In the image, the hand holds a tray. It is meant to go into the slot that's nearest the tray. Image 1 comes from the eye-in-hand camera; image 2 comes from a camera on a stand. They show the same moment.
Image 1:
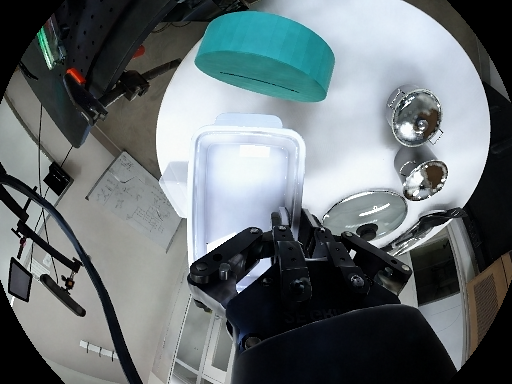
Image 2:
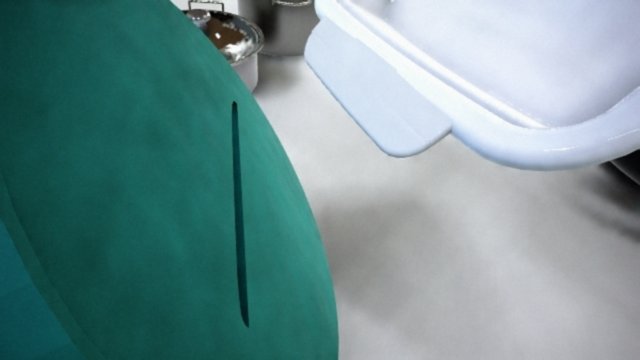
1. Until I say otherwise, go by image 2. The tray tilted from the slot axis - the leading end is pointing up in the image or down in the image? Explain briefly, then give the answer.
Leading end at (336, 100)
20 mm back along its center line: (403, 35)
If it were straight, that would be at (418, 58)
The difference has a component of 28.0 px up in the image
At about 4.67 px/mm, that's 28.0 / 4.67 = 6.0 mm
Its back end leans asin(6.0 / 20) = 17° that way, so its leading end points down in the image
=> Down
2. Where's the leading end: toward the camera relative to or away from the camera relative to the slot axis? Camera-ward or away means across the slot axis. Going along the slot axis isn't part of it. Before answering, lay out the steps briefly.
Image 2: leading end at (336, 100), slot at (237, 183)
Image 1: leading end at (249, 113), slot at (259, 80)
Let g be the gap along the axis, d the offset away from image 2's camera, and s the offset downward in image 2
s ≈ -7.3 mm
In image 2 it looks 28.3 mm out along the axis: 0.92 g + 0.39 d + 0.01 s = 28.3
In image 1 it looks -0.8 mm across the axis (right is positive): 0.83 d - 0.56 s = -0.8
Solving: g = 33.3 mm, d = -5.9 mm
=> Toward
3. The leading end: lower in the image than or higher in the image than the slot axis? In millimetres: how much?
Higher, 7.3 mm
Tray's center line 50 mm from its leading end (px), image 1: (244, 170)
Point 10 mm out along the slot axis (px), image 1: (256, 90)
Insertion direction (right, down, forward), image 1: [0.27, -0.91, -0.31]
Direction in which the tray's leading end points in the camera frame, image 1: [0.07, -0.99, -0.10]
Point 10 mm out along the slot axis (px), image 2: (270, 167)
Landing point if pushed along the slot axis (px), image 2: (215, 162)
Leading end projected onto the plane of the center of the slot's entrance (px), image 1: (259, 78)
